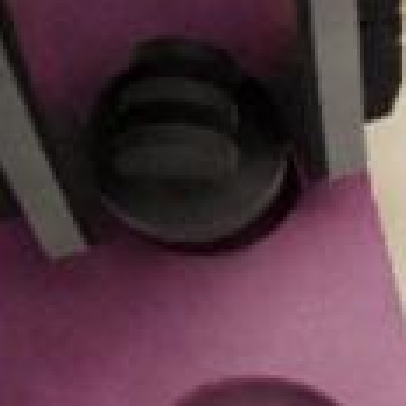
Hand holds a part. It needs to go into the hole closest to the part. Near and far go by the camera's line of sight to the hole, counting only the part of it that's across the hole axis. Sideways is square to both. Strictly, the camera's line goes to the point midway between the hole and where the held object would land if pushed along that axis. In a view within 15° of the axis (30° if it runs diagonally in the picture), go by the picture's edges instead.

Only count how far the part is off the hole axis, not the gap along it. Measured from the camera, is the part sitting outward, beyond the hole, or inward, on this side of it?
Outward
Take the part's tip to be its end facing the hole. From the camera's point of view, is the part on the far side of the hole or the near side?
The far side
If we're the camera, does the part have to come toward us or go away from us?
toward us
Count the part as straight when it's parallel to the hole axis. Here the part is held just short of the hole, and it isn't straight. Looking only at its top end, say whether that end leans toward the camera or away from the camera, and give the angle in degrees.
Away from the camera, 3°
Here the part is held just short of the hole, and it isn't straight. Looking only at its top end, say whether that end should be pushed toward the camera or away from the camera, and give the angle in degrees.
Toward the camera, 3°
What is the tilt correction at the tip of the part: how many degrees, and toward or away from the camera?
3° away from the camera
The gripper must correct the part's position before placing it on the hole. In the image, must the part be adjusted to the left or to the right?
To the right
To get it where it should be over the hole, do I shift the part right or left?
right
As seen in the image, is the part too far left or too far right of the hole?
Too far left
